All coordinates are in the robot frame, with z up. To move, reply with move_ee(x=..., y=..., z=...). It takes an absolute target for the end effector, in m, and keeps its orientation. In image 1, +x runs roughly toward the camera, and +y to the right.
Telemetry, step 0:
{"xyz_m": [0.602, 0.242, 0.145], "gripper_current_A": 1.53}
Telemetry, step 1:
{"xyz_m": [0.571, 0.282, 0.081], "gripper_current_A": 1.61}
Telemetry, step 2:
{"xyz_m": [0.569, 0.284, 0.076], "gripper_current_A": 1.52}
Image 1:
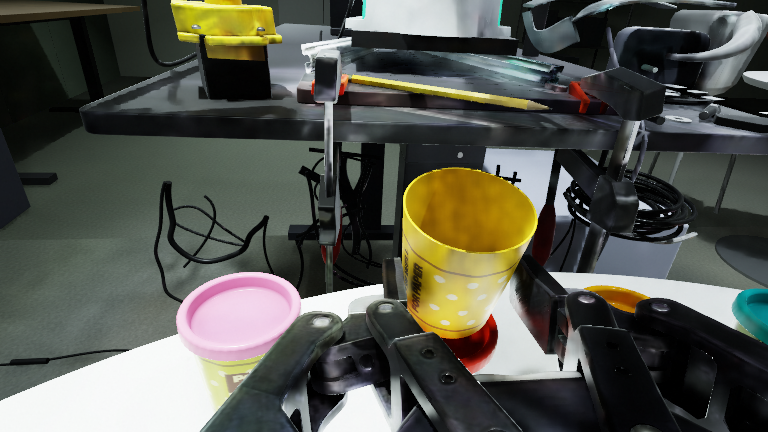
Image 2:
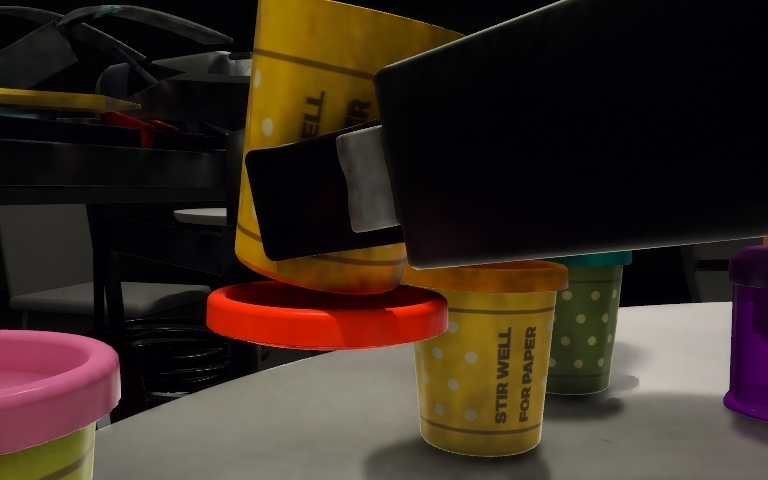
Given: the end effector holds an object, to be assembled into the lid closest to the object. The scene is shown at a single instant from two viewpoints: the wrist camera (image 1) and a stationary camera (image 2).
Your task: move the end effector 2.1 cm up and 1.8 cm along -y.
move_ee(x=0.569, y=0.266, z=0.097)
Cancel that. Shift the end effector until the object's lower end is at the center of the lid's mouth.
move_ee(x=0.575, y=0.281, z=0.071)
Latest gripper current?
1.52 A
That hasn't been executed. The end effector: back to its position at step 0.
move_ee(x=0.602, y=0.242, z=0.145)
